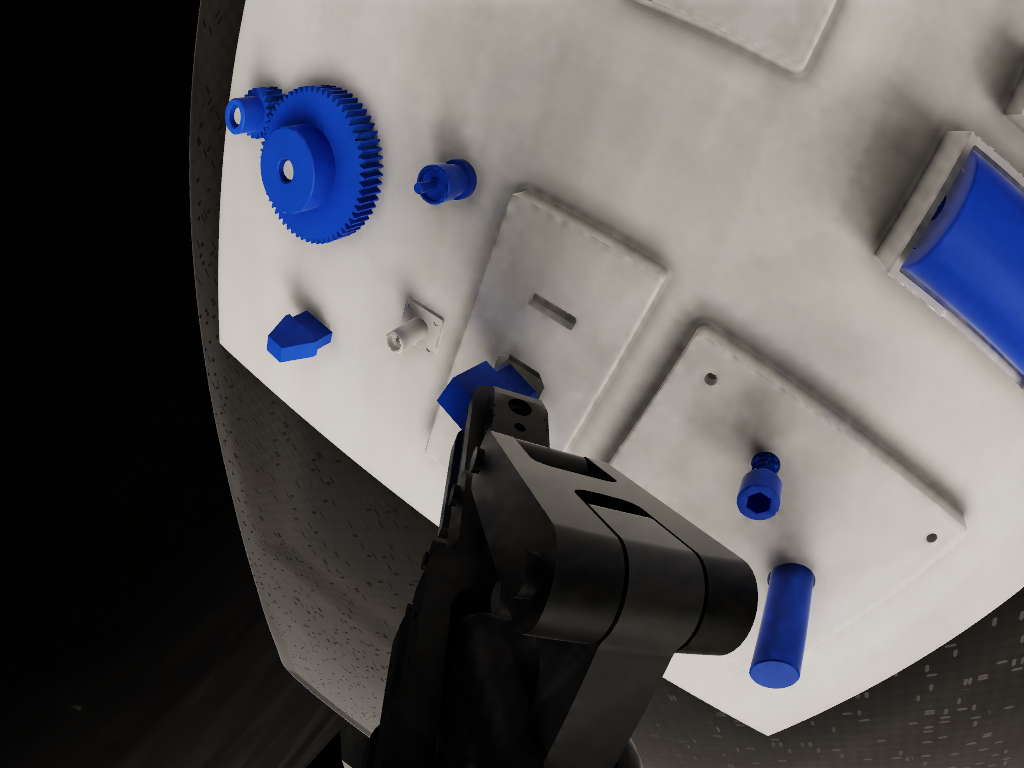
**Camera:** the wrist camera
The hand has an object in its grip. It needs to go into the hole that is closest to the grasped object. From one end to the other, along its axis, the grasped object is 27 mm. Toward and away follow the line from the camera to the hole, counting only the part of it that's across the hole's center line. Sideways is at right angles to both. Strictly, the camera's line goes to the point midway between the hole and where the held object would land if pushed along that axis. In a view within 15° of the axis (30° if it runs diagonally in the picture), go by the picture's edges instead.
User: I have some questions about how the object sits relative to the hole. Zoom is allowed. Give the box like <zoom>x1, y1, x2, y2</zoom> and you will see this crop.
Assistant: <zoom>470, 340, 570, 440</zoom>
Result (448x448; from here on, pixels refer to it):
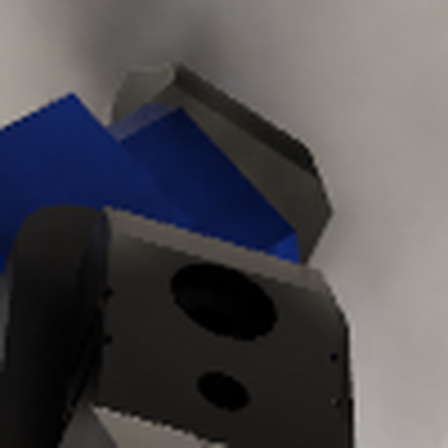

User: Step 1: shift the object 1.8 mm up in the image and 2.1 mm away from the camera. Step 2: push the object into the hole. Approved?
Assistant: Not yet. That move goes the wrong way. Swing the object's tail end 7 deg down in the image, pivoting on its leading end. Shift the object 1.8 mm up in the image and 2.1 mm toward the camera. Then guide it straight in.

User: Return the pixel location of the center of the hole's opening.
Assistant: x=220, y=159

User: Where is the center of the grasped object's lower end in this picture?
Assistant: x=211, y=200

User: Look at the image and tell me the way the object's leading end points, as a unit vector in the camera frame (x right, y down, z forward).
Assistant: [0.55, -0.34, 0.77]

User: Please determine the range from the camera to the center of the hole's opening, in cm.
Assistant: 17.3 cm

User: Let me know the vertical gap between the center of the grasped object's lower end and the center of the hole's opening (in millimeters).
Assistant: 1.5 mm

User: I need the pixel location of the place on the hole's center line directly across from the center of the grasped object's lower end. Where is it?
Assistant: x=210, y=167

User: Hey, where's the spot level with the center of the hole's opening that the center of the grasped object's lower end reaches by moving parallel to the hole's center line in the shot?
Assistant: x=220, y=191
